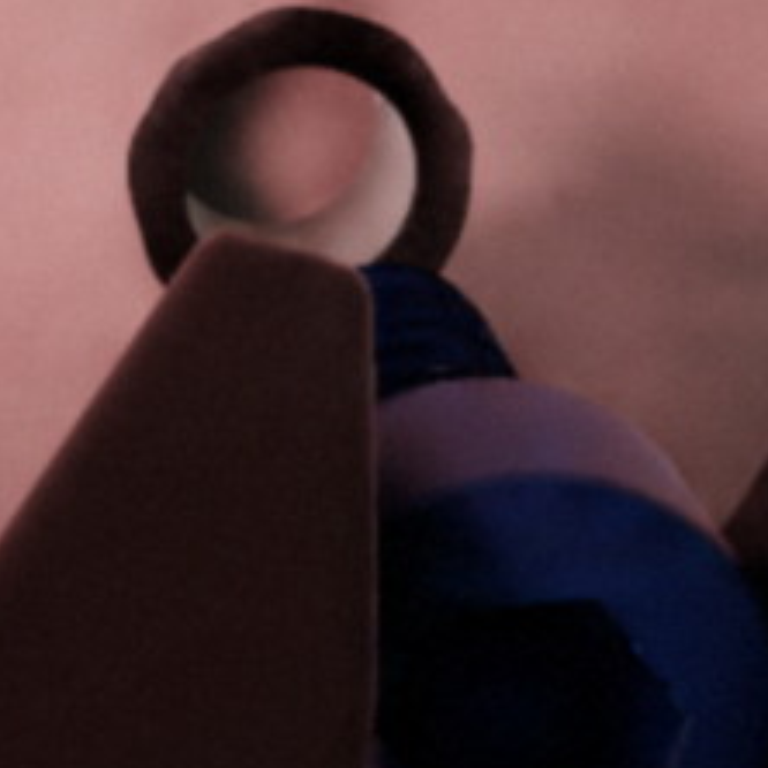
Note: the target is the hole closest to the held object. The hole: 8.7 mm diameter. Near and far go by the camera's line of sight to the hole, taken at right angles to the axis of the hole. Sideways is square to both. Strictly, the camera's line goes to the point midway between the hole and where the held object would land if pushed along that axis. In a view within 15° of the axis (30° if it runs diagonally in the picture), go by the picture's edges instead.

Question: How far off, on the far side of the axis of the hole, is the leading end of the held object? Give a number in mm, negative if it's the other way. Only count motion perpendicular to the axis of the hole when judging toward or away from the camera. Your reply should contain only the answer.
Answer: +2
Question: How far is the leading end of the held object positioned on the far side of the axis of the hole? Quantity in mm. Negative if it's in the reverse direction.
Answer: +2
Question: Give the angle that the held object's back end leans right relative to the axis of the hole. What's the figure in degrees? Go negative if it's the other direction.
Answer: -1
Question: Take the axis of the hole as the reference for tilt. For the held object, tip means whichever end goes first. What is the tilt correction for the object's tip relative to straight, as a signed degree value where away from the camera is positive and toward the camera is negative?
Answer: -2°
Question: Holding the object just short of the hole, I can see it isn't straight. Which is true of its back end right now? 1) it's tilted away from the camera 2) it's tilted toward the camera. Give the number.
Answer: 2
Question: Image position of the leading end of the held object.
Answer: (374, 377)
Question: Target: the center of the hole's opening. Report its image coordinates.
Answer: (302, 182)
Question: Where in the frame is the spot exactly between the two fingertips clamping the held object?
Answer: (472, 451)
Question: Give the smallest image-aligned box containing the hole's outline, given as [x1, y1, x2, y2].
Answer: [184, 67, 418, 295]
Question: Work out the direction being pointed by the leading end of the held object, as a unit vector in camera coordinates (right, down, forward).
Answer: [-0.21, -0.19, 0.96]
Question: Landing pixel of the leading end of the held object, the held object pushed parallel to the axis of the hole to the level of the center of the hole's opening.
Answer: (307, 246)
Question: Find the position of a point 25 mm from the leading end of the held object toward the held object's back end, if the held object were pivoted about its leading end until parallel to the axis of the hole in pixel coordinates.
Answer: (545, 716)
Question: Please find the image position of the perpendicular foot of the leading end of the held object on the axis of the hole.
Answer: (368, 303)
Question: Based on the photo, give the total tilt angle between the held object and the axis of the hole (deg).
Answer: 3 degrees
